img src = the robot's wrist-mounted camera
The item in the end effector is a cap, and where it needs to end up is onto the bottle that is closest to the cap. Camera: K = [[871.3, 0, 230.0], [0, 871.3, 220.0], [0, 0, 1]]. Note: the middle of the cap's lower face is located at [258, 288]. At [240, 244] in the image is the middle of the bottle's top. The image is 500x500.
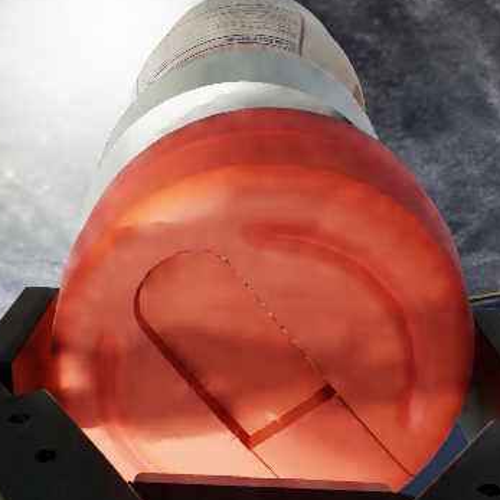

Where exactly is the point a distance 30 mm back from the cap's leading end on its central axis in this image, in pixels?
[259, 372]
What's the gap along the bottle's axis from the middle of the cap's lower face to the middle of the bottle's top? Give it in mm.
8.7 mm
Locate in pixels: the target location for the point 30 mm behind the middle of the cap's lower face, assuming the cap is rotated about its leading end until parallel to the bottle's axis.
[255, 363]
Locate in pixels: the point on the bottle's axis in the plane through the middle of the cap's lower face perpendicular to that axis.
[238, 260]
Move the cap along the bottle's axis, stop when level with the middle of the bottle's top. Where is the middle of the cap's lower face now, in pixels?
[258, 271]
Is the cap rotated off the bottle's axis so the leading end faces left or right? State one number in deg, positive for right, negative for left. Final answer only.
-1
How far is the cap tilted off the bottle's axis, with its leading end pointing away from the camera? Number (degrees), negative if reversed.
-3
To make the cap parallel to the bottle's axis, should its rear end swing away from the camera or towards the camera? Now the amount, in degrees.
towards, 3°
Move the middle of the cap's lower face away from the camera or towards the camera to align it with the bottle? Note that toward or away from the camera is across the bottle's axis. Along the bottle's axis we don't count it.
towards
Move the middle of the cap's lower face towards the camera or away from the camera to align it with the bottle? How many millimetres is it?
towards, 5.7 mm
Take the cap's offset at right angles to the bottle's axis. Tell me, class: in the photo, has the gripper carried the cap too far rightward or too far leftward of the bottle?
It has carried it too far rightward.
